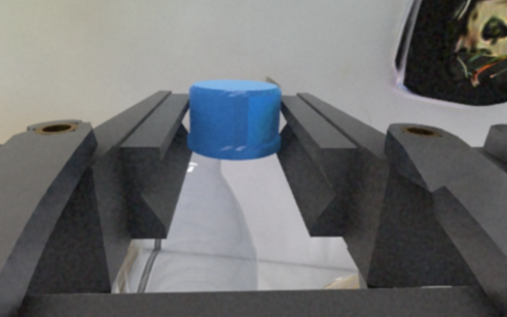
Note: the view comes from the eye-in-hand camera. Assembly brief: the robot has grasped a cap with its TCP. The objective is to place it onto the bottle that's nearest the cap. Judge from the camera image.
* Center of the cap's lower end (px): (234, 143)
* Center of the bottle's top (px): (187, 149)
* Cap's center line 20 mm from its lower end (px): (235, 87)
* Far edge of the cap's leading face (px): (232, 130)
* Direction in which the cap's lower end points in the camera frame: [-0.03, 0.95, 0.31]
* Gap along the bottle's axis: 8.5 mm
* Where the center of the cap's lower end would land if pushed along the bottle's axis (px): (232, 162)
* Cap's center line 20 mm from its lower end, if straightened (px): (238, 92)
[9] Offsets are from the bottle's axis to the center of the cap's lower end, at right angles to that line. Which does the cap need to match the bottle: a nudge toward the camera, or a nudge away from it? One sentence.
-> It needs a nudge away from the camera.
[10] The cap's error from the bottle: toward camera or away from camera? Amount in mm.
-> Toward camera, 7.1 mm.
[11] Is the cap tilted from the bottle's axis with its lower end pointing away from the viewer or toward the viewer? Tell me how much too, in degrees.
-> Toward, 17 degrees
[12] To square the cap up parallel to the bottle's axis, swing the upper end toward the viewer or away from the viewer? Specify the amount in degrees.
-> Toward, 17 degrees
